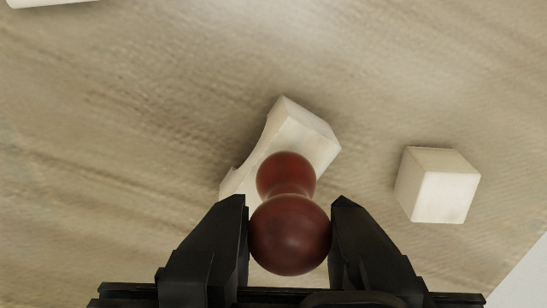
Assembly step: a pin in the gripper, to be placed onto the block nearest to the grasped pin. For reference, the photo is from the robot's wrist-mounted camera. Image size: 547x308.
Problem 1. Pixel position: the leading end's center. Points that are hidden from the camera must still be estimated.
(285, 174)

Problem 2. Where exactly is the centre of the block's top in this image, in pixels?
(277, 184)

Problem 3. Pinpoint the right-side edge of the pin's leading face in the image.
(312, 169)

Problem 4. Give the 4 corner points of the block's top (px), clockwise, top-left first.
(288, 115), (343, 148), (269, 242), (216, 217)

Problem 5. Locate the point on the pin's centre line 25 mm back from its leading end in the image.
(287, 202)

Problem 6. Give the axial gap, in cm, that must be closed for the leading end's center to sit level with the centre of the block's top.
0.75 cm

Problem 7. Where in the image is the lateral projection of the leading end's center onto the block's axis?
(279, 193)

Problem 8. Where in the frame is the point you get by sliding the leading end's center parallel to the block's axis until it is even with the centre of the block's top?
(283, 166)

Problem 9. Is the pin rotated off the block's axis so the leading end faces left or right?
right

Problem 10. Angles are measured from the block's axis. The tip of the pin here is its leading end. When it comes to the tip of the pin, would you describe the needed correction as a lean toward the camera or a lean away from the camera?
Toward

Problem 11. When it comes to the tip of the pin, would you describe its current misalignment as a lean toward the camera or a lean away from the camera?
Away

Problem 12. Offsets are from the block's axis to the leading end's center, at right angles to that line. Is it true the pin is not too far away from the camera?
Yes

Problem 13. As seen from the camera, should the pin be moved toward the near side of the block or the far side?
far

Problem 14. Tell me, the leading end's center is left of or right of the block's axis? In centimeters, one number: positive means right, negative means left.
0.42

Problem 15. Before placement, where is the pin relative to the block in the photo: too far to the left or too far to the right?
It's too far to the right.
